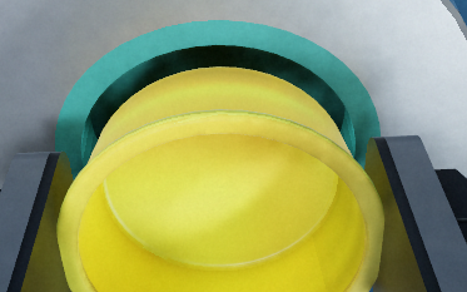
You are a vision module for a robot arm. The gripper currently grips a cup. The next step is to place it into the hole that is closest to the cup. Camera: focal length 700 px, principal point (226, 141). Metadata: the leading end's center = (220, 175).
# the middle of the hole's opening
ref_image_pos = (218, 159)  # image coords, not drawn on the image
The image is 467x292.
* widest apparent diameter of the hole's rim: 274 px
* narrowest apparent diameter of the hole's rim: 202 px
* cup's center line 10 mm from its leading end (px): (221, 215)
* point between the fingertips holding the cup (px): (219, 209)
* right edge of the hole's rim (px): (354, 156)
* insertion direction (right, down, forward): [-0.02, -0.67, 0.75]
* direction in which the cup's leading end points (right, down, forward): [-0.02, -0.56, 0.83]
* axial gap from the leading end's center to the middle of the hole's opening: 0.41 cm
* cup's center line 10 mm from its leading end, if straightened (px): (221, 221)
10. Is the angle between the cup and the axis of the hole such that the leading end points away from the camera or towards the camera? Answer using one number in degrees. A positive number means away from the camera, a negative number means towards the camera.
7
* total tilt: 7 degrees
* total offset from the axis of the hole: 0.03 cm
